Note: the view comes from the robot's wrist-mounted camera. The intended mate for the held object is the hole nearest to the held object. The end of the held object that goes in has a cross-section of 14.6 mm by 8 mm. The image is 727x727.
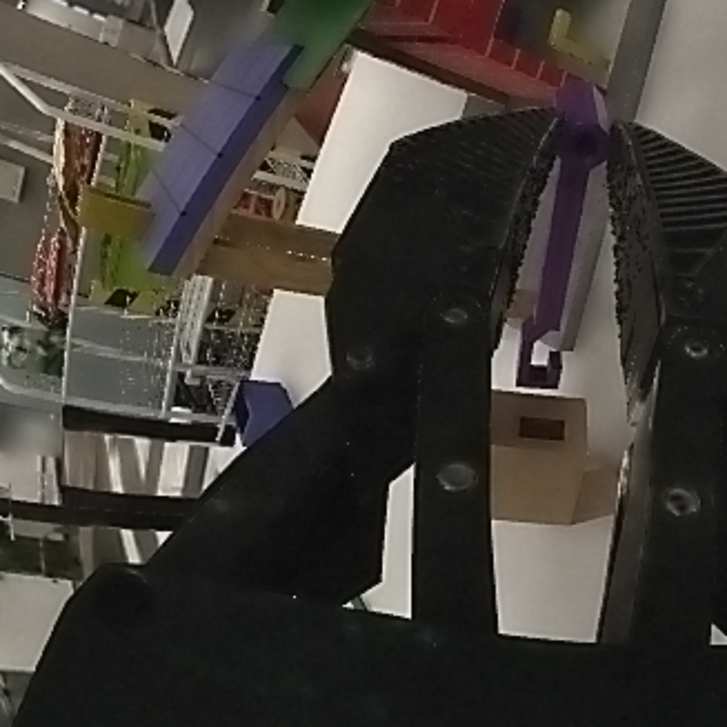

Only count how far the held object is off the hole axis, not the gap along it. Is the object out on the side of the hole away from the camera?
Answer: Yes

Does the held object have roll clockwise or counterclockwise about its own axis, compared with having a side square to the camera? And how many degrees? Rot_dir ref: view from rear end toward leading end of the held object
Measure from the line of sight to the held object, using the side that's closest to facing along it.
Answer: Counterclockwise, 9 degrees

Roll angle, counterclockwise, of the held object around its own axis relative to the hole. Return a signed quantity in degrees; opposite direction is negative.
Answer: 4

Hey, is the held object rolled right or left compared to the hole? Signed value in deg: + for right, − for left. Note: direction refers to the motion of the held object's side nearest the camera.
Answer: 4

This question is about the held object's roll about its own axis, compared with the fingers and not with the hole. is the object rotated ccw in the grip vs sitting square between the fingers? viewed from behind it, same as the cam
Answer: yes

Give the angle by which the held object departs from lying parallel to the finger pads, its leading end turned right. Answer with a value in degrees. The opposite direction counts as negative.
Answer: 1

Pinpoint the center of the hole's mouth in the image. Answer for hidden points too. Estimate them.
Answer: (542, 428)

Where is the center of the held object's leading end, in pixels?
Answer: (536, 380)

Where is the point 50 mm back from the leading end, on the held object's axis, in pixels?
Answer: (553, 277)

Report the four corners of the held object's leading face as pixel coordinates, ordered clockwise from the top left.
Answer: (515, 370), (556, 372), (558, 390), (515, 387)

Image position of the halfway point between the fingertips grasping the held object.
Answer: (585, 135)

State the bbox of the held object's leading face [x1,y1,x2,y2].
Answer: [515, 370, 558, 390]

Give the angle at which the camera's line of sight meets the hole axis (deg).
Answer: 36 degrees

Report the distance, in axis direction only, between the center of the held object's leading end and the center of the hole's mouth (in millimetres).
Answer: 14.0 mm

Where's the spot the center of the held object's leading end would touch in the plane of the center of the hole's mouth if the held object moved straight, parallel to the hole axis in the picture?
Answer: (533, 404)
